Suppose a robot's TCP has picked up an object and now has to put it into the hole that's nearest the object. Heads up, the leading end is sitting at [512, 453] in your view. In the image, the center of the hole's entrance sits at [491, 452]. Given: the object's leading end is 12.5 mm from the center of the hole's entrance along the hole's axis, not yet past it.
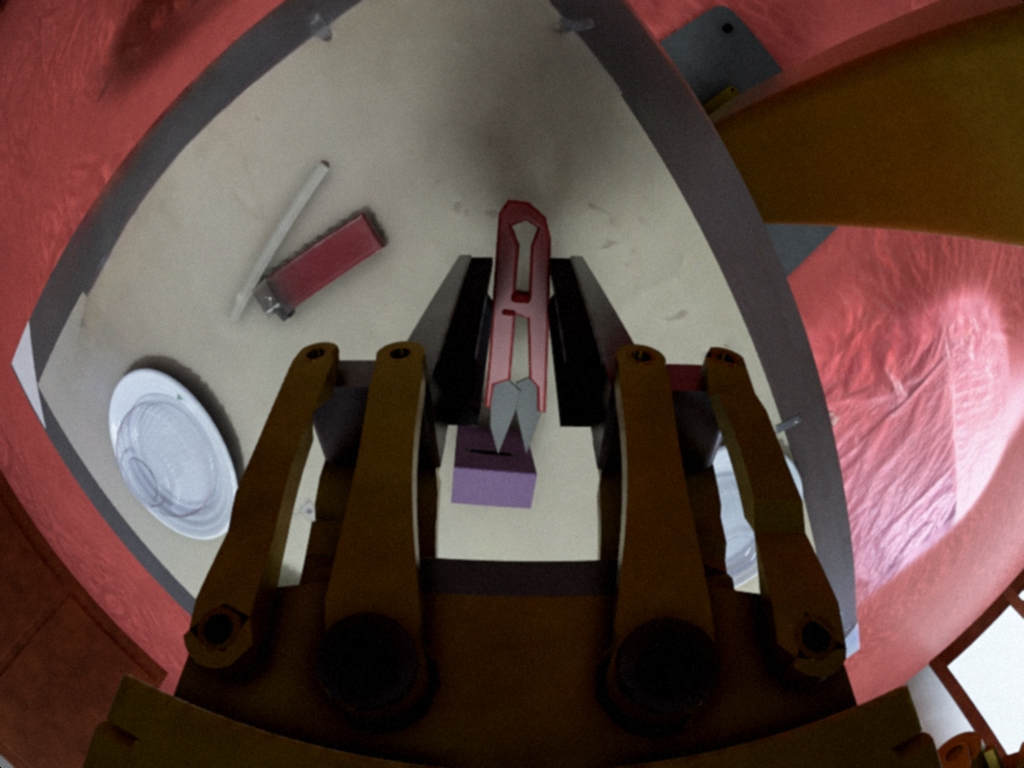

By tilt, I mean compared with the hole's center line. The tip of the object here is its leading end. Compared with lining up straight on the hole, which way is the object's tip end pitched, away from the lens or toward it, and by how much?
Away from the lens, 9°
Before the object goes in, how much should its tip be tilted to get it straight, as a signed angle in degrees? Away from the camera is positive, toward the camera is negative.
-9°
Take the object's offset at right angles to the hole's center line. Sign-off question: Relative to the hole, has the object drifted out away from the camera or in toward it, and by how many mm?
In toward the camera, 21.7 mm
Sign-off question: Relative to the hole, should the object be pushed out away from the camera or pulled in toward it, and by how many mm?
Out away from the camera, 21.7 mm
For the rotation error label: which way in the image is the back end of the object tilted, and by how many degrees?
Left, 4°
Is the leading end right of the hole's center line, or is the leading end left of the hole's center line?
Right
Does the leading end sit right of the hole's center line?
Yes
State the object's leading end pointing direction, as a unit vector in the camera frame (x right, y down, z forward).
[-0.05, 0.89, 0.46]
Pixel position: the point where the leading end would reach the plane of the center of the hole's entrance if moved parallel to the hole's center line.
[508, 478]
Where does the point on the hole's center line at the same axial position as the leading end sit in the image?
[494, 429]
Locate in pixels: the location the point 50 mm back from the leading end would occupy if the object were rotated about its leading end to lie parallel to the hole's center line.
[528, 341]
